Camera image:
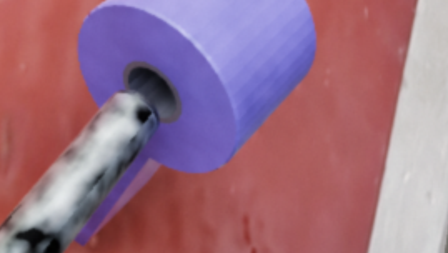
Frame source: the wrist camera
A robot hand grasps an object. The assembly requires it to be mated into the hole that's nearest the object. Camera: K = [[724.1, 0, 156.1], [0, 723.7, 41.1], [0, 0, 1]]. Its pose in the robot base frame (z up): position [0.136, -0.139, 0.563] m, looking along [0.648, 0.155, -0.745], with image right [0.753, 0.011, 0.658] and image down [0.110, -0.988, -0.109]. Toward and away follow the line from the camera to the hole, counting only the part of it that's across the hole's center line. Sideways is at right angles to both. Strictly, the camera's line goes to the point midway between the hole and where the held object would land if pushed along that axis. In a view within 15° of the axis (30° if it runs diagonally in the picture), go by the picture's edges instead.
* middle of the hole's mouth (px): (151, 92)
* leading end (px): (138, 107)
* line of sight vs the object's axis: 56°
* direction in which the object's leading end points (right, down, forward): [0.51, -0.59, 0.62]
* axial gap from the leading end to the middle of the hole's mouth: 5 mm
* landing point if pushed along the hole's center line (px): (157, 91)
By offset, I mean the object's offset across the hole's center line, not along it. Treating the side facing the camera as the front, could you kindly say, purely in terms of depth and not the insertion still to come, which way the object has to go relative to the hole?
Toward the back
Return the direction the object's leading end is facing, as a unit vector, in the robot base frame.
[0.72, 0.69, -0.07]
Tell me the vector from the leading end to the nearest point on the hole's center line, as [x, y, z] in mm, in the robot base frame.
[0.1, -0.2, -1.6]
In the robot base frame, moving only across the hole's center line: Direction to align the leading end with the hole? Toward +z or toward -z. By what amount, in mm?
-z, 2 mm
